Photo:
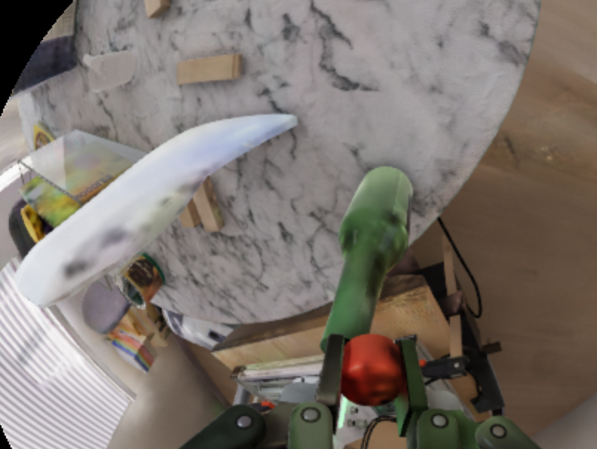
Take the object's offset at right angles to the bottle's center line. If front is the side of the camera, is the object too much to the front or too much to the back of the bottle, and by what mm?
Too much to the front, 7.0 mm.
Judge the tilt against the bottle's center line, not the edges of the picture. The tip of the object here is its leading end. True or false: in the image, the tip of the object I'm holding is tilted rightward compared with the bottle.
False
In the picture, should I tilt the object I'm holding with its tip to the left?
No
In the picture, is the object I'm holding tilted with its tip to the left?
Yes
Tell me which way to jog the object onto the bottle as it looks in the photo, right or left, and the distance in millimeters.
Left, 12.8 millimeters
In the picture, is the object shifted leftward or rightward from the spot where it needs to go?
It's shifted rightward.
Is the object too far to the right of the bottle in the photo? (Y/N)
Y
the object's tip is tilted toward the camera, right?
no
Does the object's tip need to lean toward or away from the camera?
It needs to lean toward the camera.
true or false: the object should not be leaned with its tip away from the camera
true
